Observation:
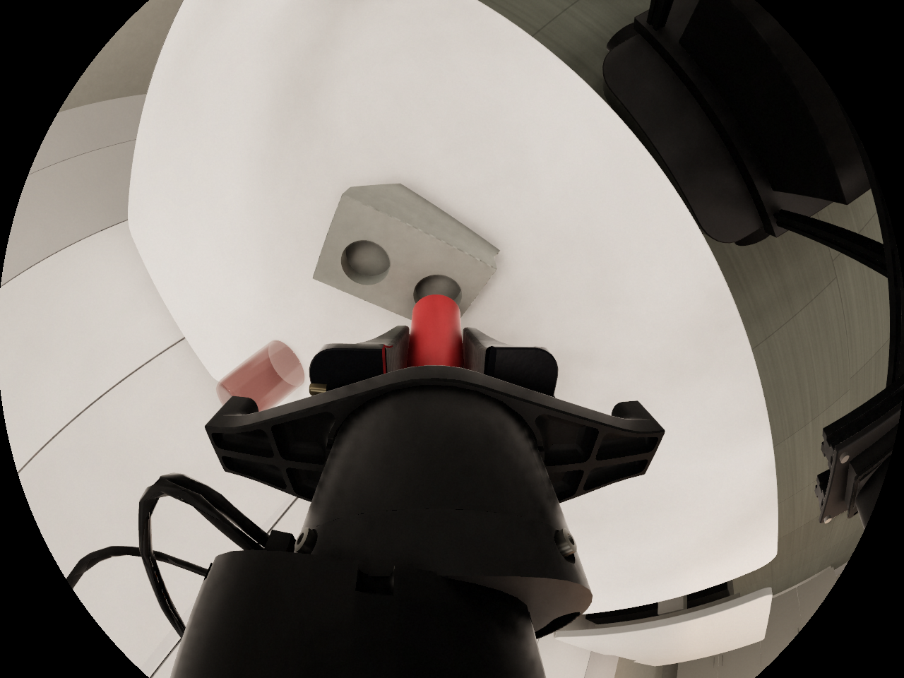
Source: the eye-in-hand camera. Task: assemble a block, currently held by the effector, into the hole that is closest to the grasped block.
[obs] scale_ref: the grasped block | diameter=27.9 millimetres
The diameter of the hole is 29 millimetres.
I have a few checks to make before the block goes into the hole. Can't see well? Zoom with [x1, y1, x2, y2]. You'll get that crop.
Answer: [350, 250, 500, 400]
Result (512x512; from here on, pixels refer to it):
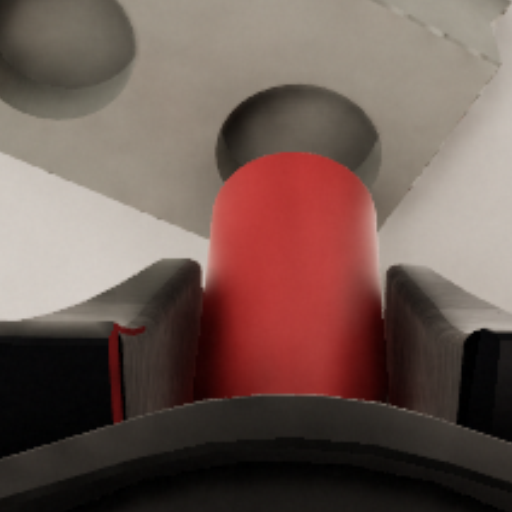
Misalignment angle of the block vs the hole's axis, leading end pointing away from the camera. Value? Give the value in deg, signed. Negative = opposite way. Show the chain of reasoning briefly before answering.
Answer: If it were straight, the block would be seen about 37° from end-on
It's seen about 37° from end-on
Its back end leans 37 - 37 = 0°
Answer: 0
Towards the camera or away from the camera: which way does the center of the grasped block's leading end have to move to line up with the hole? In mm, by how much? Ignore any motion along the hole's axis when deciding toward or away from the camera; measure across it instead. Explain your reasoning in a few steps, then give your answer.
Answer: Leading end at (294, 218), hole at (298, 156)
Gap along the axis ≈ 9.3 mm
Pushed straight in, it lands at (295, 187)
Its miss has a component of 30.8 px away from the camera
Scale that way ≈ 4.69 px/mm
Offset = 30.8 / 4.69 = 6.6 mm
Answer: 6.6 mm towards
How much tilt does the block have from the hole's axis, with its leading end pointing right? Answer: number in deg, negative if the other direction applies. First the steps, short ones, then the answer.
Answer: Leading end at (294, 218)
30 mm back along its center line: (291, 338)
If it were straight, that would be at (288, 338)
The difference has a component of 2.9 px right
At about 6.69 px/mm, that's 2.9 / 6.69 = 0.4 mm
Its back end leans asin(0.4 / 30) = 1° that way, so its leading end points left
Answer: -1
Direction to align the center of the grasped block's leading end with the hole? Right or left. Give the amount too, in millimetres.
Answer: 0.3 mm right
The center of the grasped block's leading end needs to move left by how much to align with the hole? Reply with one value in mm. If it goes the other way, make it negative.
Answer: -0.3
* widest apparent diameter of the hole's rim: 166 px
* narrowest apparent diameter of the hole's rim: 138 px
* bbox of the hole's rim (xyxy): [216, 84, 381, 222]
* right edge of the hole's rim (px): (381, 160)
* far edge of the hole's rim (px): (295, 222)
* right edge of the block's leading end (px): (375, 221)
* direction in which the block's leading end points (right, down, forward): [-0.03, -0.66, 0.75]
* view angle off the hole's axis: 33 deg
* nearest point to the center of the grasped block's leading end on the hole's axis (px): (297, 186)
